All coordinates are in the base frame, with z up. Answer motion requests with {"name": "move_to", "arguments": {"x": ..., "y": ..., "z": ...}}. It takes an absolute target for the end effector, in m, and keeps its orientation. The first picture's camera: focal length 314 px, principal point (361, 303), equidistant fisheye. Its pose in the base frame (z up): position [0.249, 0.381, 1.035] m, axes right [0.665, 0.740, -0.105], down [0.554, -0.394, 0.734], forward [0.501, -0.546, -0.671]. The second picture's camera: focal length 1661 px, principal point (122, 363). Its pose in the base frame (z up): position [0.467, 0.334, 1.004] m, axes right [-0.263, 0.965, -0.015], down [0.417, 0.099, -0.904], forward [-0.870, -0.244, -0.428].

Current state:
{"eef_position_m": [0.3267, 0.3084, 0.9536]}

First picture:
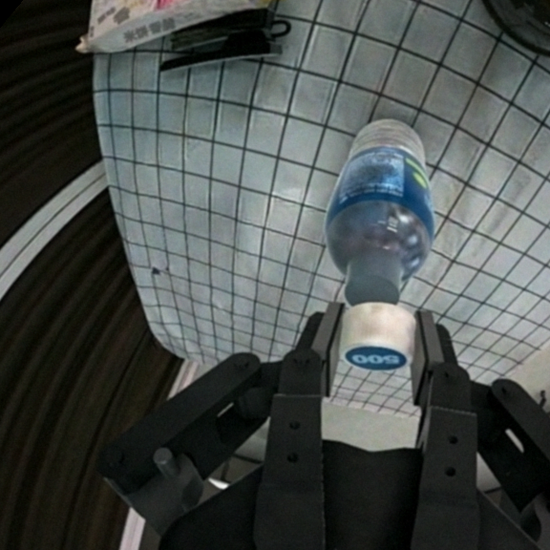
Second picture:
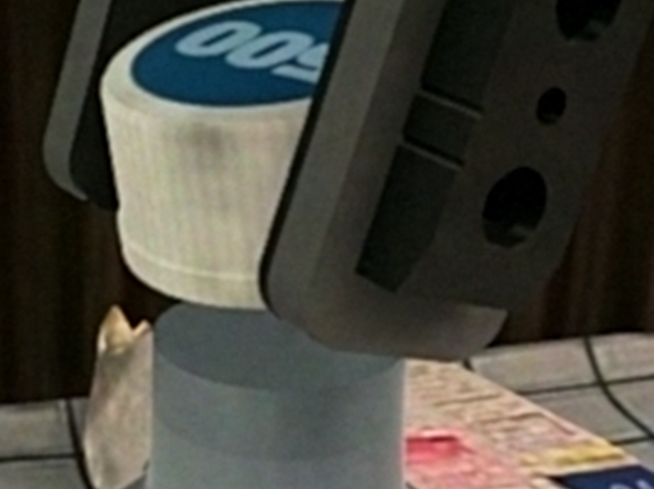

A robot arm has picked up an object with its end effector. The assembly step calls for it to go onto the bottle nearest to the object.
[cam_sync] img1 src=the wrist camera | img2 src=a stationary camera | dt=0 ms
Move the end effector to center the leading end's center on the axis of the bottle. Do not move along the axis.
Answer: {"name": "move_to", "arguments": {"x": 0.3221, "y": 0.3068, "z": 0.9536}}

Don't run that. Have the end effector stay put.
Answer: {"name": "move_to", "arguments": {"x": 0.3267, "y": 0.3084, "z": 0.9536}}
